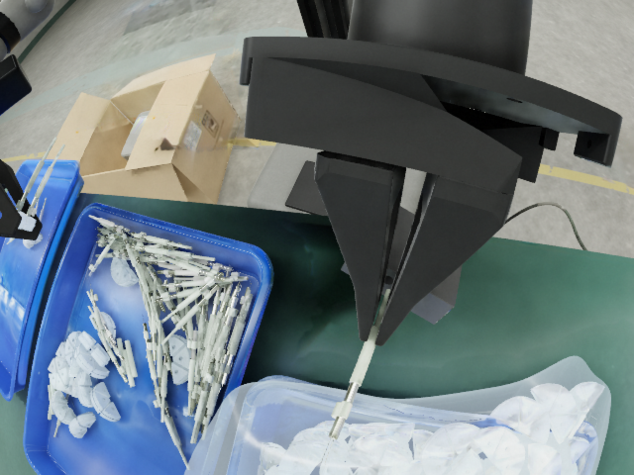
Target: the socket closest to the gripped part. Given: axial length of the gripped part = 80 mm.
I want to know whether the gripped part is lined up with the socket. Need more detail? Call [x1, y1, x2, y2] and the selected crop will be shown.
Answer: [330, 260, 430, 360]
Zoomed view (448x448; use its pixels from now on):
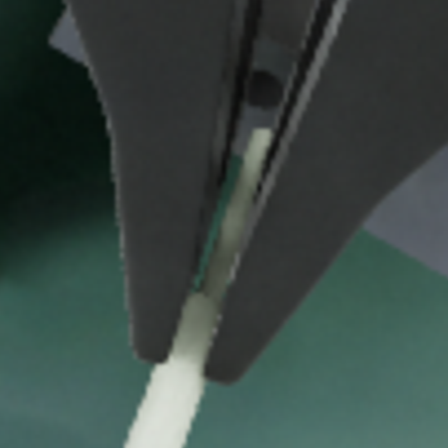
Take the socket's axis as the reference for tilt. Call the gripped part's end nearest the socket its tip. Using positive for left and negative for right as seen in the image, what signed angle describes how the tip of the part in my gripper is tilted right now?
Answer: 4°
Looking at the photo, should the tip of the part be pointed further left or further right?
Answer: It should be pointed further right.
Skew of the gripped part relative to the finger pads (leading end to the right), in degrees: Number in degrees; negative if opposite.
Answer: 2
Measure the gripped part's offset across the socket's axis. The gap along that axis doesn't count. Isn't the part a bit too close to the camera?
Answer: No
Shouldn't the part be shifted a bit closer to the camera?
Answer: Yes
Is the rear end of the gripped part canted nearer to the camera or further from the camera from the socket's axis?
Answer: Further
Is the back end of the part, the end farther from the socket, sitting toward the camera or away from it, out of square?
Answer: Away from it
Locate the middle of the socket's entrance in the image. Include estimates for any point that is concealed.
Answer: [259, 89]
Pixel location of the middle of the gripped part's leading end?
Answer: [264, 134]
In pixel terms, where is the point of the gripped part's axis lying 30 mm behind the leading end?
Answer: [177, 384]
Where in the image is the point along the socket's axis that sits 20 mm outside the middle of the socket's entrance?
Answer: [196, 229]
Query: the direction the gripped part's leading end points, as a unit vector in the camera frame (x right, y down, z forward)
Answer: [0.39, -0.64, 0.66]
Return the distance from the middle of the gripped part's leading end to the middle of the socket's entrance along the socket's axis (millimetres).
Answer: 4 mm
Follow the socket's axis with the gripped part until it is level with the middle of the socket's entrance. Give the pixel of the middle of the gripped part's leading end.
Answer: [274, 110]
